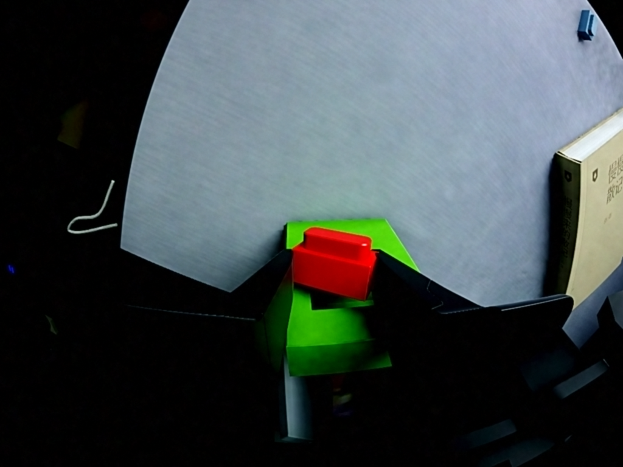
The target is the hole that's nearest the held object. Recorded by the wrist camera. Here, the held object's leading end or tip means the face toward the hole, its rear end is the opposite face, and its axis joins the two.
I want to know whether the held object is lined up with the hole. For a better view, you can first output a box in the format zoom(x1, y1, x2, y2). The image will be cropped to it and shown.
zoom(240, 180, 470, 410)
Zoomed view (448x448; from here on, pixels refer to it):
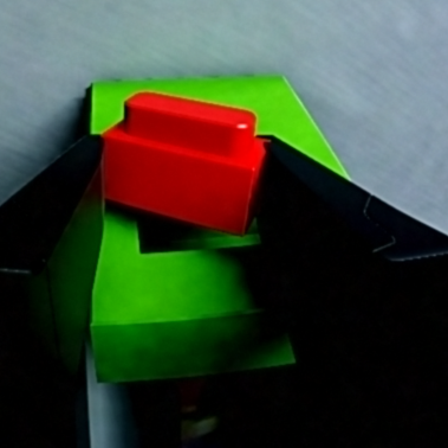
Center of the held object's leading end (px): [181, 201]
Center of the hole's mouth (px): [214, 222]
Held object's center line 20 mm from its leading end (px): [187, 115]
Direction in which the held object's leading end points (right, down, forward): [-0.02, 0.94, 0.34]
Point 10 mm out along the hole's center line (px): [217, 187]
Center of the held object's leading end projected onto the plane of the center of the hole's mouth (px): [180, 221]
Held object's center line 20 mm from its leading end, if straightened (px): [185, 123]
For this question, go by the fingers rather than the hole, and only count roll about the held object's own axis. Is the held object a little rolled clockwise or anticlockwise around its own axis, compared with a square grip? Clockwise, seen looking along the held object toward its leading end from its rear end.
Clockwise
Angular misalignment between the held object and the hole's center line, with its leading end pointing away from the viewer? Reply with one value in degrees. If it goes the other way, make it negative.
-10
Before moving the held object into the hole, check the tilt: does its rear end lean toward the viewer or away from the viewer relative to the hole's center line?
Away
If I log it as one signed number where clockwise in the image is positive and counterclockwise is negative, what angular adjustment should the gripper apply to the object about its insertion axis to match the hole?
-31°
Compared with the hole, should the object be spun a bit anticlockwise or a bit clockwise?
anticlockwise
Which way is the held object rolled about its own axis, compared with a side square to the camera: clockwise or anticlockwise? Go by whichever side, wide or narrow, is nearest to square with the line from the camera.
Clockwise
